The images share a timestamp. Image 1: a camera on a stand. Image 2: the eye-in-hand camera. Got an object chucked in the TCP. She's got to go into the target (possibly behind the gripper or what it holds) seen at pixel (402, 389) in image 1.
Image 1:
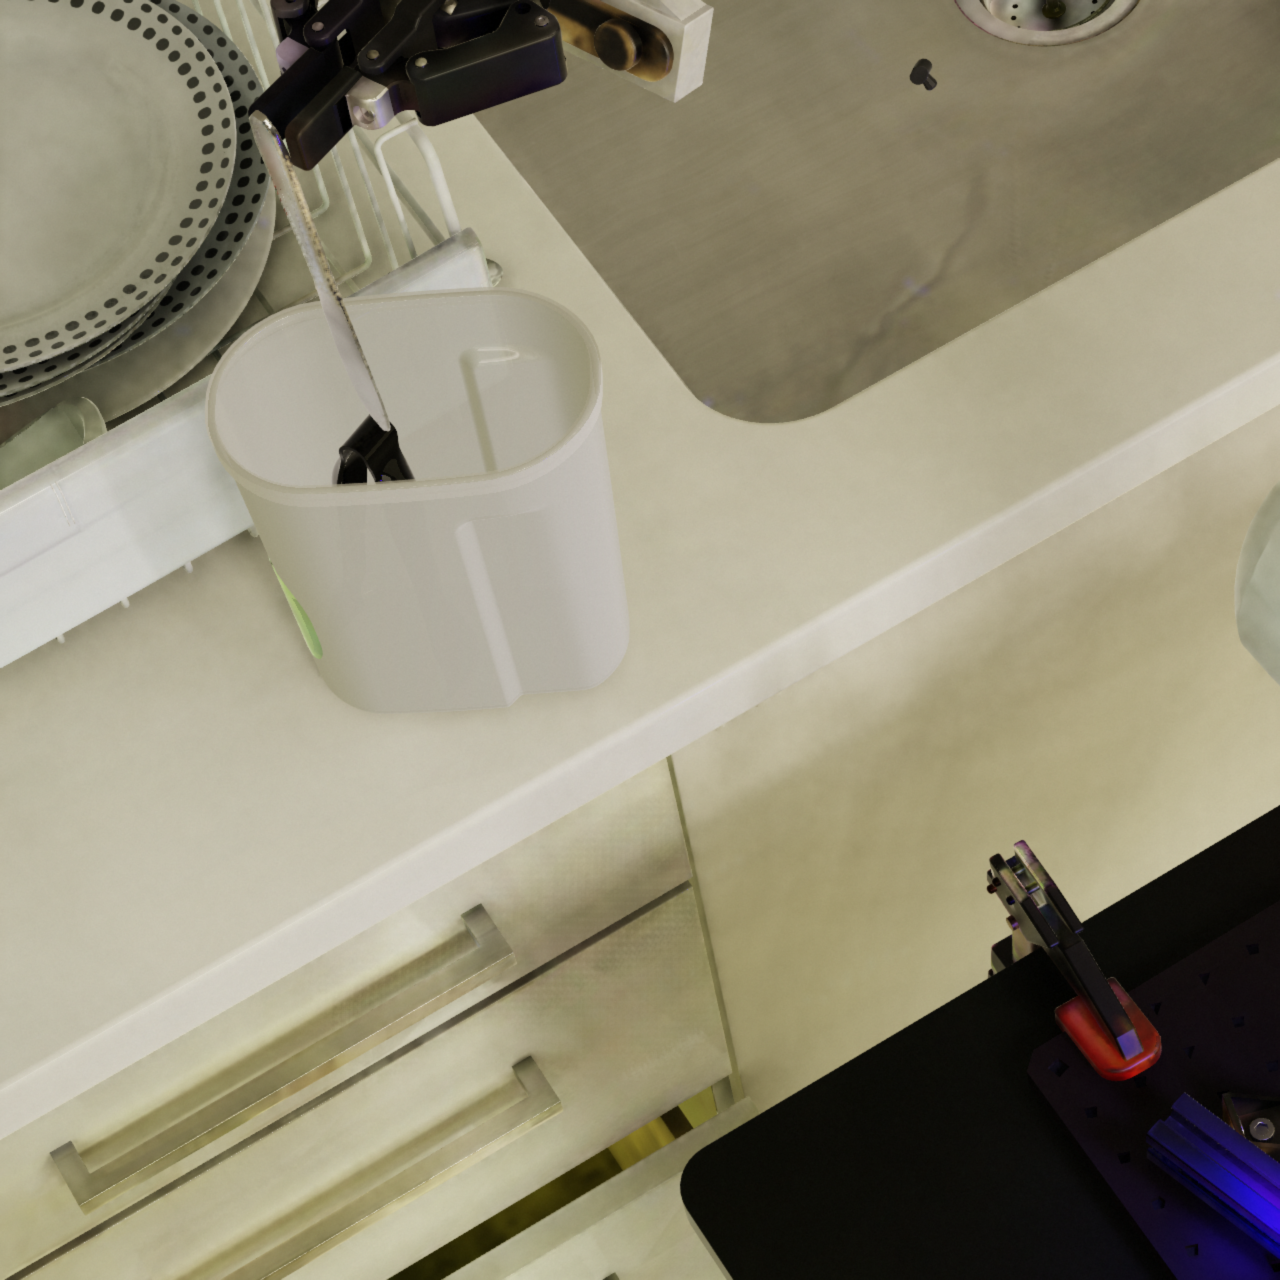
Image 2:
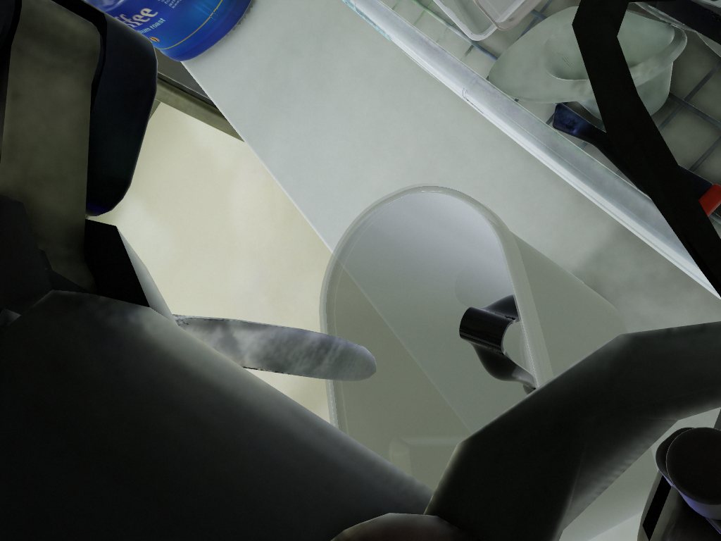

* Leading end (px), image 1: (384, 428)
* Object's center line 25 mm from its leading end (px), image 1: (371, 397)
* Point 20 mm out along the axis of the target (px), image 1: (394, 361)
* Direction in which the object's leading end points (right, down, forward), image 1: [0.14, 0.47, 0.87]
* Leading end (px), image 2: (375, 370)
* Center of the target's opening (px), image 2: (422, 375)
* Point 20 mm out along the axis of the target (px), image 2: (394, 370)
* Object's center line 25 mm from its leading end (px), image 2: (334, 364)
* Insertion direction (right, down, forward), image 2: [0.60, 0.21, 0.77]
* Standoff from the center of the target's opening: 2.3 mm
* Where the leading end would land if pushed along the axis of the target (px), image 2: (378, 371)
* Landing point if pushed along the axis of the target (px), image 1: (385, 431)
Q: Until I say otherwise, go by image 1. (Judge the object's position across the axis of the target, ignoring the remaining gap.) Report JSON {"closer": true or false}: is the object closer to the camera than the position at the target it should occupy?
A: {"closer": true}
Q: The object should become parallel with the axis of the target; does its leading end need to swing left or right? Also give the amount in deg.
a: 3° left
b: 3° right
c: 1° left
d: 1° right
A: a
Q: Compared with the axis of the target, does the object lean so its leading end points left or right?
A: Right
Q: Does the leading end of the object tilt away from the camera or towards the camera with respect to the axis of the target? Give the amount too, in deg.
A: 4° away
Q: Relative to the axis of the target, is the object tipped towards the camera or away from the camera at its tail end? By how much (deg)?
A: 4° towards
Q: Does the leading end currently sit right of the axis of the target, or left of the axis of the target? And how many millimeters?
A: 11.8 mm left
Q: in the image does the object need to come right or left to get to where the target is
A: right
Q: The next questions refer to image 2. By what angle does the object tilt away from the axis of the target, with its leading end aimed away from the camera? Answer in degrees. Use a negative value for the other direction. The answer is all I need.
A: -5
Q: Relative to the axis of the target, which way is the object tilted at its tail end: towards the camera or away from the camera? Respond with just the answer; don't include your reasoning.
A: Away
